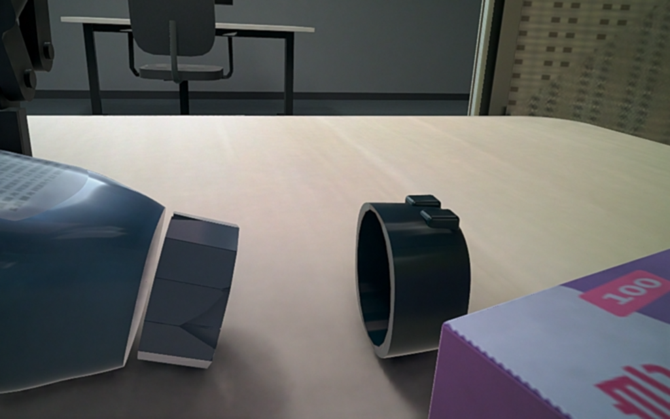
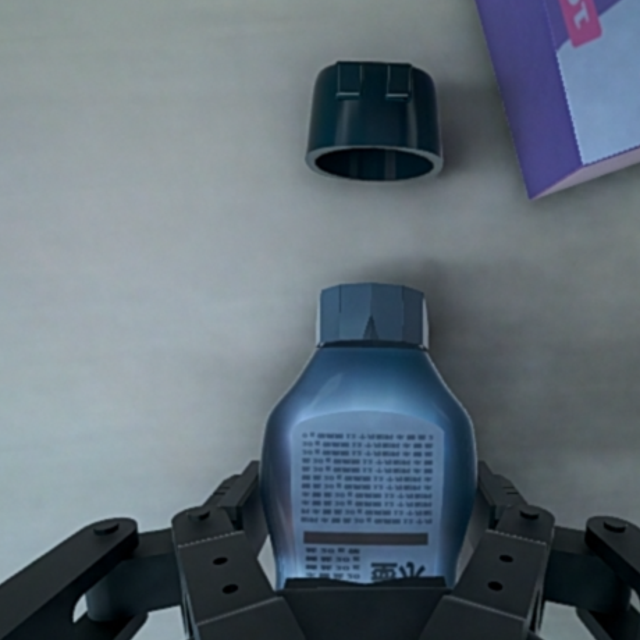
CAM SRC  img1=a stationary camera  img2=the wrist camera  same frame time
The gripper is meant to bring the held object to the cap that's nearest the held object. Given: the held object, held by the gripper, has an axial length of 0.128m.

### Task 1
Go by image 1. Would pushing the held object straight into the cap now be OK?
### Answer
Not yet. Tilt the held object's tail end 14 degrees down in the image and 7 degrees away from the camera, pivoting on its leading end. Move the held object 2.2 mm up in the image and 1.4 mm toward the camera. Then slide it straight in.
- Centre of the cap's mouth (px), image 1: (371, 277)
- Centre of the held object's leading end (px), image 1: (223, 294)
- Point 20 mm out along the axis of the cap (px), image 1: (294, 281)
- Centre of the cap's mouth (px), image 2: (374, 166)
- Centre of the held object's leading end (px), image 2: (372, 298)
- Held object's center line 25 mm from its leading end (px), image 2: (371, 376)
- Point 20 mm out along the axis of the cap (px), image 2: (374, 239)
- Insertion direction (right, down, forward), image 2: [0.02, -0.97, -0.24]
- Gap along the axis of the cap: 37.4 mm
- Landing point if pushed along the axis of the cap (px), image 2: (373, 168)
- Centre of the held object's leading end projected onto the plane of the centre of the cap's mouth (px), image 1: (371, 285)
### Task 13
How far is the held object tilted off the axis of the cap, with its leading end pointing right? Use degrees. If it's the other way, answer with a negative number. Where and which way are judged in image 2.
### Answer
1
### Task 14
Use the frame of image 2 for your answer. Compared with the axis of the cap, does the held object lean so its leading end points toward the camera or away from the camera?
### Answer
Away
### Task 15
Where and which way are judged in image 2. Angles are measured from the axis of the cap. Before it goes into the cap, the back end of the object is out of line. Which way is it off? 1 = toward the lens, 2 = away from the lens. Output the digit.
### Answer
1
